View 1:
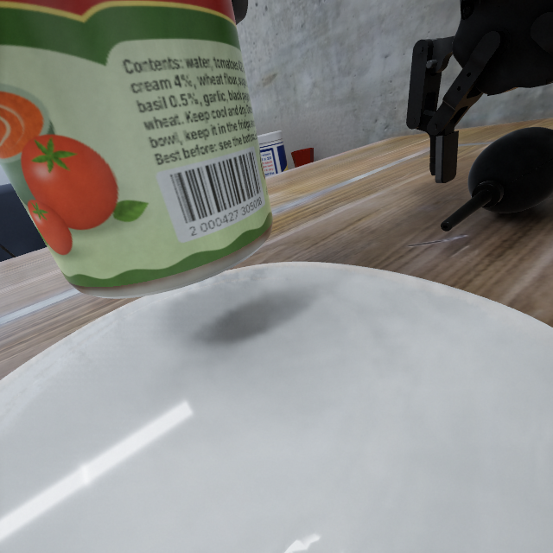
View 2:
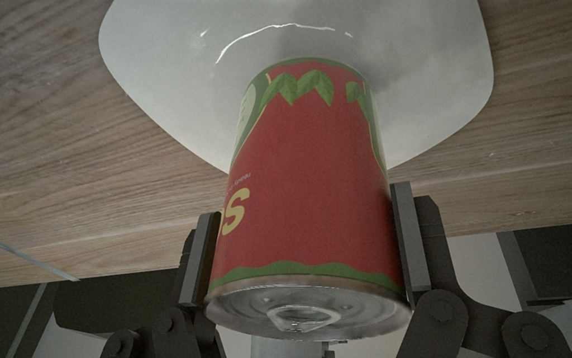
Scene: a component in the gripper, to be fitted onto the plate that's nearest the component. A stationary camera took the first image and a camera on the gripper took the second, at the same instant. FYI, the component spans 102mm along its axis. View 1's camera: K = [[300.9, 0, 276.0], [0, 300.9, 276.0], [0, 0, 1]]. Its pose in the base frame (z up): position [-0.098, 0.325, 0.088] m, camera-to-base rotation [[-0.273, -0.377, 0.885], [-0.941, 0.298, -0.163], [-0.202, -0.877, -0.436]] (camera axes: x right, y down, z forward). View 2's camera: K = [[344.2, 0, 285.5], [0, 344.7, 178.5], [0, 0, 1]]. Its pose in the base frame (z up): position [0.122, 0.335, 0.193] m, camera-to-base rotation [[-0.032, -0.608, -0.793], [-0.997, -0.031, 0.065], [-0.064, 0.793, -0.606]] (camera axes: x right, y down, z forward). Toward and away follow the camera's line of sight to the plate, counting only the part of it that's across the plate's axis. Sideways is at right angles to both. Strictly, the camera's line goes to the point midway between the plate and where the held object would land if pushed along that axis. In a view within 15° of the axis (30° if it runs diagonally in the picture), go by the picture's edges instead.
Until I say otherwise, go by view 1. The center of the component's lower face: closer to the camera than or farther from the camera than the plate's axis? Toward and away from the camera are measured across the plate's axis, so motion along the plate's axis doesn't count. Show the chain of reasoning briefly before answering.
View 1: leading end at (180,249), plate at (187,365)
View 2: leading end at (308,108), plate at (296,106)
Let g be the gap along the axis, d the offset away from view 1's camera, and s the offset to the right in view 1
s ≈ 11.2 mm
In view 1 it looks 36.1 mm out along the axis: 0.81 g + 0.58 d - 0.04 s = 36.1
In view 2 it looks 0.5 mm out along the axis: 0.65 g - 0.74 d - 0.17 s = 0.5
Solving: g = 29.1 mm, d = 22.3 mm
=> farther
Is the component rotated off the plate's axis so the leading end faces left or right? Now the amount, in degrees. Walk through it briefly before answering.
Leading end at (180,249)
50 mm back along its center line: (119,78)
If it were straight, that would be at (116,79)
The difference has a component of 2.6 px right
At about 3.95 px/mm, that's 2.6 / 3.95 = 0.7 mm
Its tail end leans asin(0.7 / 50) = 1° that way, so its leading end points left
=> left, 1 degree
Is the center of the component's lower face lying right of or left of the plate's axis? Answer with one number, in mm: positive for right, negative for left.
+11.2
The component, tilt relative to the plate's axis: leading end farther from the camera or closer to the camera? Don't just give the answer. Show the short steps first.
Leading end at (180,249)
50 mm back along its center line: (119,78)
If it were straight, that would be at (116,79)
The difference has a component of 1.3 px closer to the camera
At about 0.87 px/mm, that's 1.3 / 0.87 = 1.5 mm
Its tail end leans asin(1.5 / 50) = 2° that way, so its leading end points farther from the camera
=> farther
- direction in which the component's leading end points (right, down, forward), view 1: [0.18, 0.87, 0.46]
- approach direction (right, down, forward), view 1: [0.20, 0.88, 0.44]
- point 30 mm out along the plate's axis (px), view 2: (294,142)
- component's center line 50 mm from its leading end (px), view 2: (307,190)
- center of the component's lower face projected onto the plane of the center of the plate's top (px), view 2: (309,73)
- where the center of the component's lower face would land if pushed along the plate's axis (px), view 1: (205,319)
